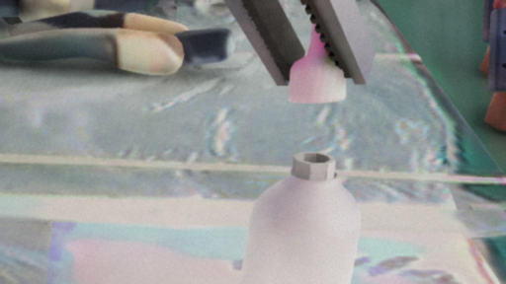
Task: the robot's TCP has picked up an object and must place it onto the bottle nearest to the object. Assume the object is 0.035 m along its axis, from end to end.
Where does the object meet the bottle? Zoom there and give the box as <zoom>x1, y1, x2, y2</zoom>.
<zoom>200, 0, 400, 200</zoom>
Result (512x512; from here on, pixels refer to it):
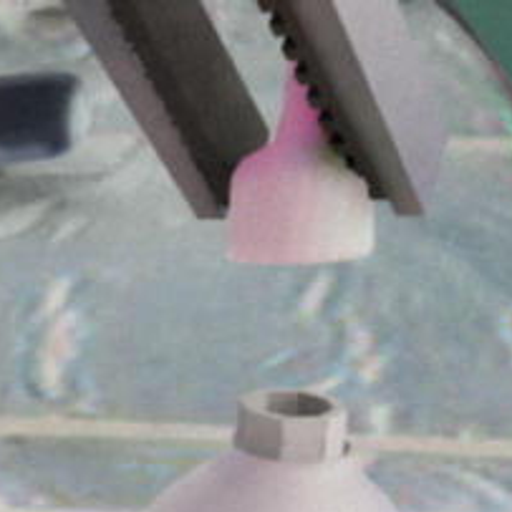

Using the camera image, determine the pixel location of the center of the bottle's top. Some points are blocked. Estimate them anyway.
x=292, y=403

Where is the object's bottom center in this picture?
x=297, y=259

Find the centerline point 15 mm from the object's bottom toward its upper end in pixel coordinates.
x=303, y=129

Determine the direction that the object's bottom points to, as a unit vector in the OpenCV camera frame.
[-0.03, 0.97, 0.22]

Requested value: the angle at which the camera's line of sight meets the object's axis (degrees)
79 deg

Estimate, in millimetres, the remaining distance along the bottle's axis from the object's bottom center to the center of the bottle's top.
18.1 mm

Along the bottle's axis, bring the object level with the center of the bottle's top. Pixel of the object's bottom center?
x=284, y=408

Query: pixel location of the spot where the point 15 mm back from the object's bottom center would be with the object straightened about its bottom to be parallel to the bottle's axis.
x=308, y=132

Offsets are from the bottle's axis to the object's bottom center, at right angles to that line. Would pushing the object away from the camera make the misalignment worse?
No

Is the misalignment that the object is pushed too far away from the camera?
No

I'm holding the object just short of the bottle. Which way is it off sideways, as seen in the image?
Left.

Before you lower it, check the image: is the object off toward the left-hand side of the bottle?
Yes

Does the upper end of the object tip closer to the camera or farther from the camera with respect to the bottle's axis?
Farther

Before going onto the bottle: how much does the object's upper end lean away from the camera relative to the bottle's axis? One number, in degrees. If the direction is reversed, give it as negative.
+5
